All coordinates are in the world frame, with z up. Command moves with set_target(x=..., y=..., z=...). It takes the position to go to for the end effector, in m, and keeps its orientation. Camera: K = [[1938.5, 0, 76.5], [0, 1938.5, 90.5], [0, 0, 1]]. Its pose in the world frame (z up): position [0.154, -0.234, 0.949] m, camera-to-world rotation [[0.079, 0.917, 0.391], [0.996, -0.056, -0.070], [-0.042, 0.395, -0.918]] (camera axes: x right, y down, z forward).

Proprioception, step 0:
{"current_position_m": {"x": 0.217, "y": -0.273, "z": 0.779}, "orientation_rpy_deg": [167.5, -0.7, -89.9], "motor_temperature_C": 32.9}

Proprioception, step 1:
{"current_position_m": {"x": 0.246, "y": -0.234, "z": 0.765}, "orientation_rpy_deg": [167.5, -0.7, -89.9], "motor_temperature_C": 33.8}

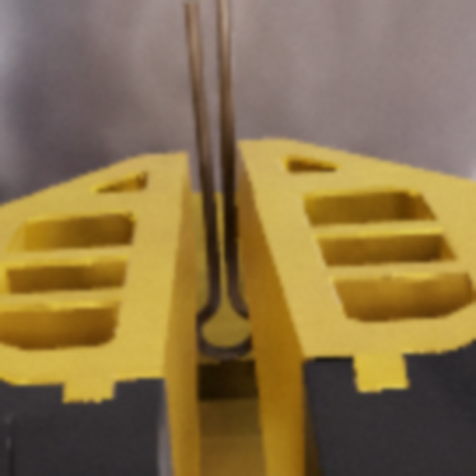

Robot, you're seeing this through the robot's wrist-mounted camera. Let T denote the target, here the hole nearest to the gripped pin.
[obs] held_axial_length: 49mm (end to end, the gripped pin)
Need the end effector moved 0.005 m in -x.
set_target(x=0.241, y=-0.234, z=0.765)
